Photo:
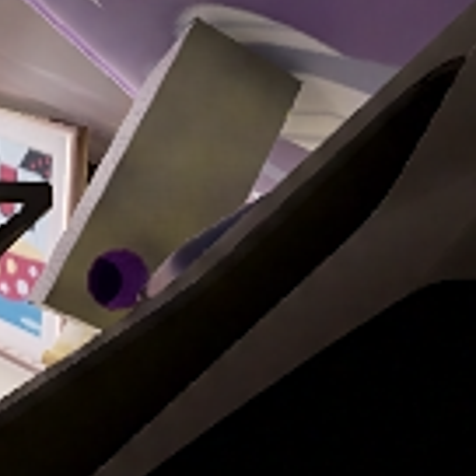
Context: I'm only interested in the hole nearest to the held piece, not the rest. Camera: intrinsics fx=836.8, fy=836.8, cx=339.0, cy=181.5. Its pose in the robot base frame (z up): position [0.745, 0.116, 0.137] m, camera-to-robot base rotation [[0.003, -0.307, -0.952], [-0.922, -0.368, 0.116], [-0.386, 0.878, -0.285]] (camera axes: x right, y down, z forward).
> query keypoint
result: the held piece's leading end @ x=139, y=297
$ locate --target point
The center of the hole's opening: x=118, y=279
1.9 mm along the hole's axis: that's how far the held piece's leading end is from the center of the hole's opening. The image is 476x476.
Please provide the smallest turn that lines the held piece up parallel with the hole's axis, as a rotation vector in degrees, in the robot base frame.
[-6, -13, 4]

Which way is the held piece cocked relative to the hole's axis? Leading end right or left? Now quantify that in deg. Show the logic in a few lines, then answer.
Leading end at x=139, y=297
10 mm back along its center line: x=164, y=284
If it were straight, that would be at x=151, y=297
The difference has a component of 12.2 px right
At about 7.21 px/mm, that's 12.2 / 7.21 = 1.7 mm
Its rear end leans asin(1.7 / 10) = 10° that way, so its leading end points left
=> Left, 10°

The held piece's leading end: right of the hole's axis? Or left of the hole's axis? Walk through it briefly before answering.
Leading end at x=139, y=297, hole at x=118, y=279
Gap along the axis ≈ 1.9 mm
Pushed straight in, it lands at x=137, y=297
Its miss has a component of 18.9 px right
Scale that way ≈ 6.74 px/mm
Offset = 18.9 / 6.74 = 2.8 mm
=> Right

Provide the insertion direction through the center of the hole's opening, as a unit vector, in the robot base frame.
[-0.91, 0.42, 0.00]

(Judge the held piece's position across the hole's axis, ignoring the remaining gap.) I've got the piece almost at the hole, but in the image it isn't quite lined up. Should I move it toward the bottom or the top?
top

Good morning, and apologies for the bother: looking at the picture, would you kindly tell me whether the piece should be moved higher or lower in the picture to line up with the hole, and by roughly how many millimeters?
Higher, by 2.7 mm

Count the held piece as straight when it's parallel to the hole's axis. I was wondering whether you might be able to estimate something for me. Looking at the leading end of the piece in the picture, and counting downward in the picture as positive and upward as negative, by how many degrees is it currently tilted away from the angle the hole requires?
+11°

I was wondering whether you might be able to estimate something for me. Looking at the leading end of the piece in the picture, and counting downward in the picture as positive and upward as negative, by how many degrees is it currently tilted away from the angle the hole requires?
+11°

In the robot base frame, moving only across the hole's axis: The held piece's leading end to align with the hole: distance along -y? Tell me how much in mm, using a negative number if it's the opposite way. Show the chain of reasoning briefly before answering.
Move right ≈ -2.8 mm, along [-0.38, -0.82, -0.42]
Move down in the image ≈ -2.7 mm, along [-0.18, -0.38, 0.91]
y: -2.8 × -0.82 + -2.7 × -0.38 = 3.3 mm
=> -3.3

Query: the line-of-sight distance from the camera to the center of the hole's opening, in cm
13.1 cm

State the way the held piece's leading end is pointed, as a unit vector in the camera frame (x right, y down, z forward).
[-0.54, 0.29, 0.79]

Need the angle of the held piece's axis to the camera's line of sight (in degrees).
22°

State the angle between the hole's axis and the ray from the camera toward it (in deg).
9°

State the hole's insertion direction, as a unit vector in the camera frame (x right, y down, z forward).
[-0.39, 0.12, 0.91]

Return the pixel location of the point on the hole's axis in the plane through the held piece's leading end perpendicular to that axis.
x=120, y=279
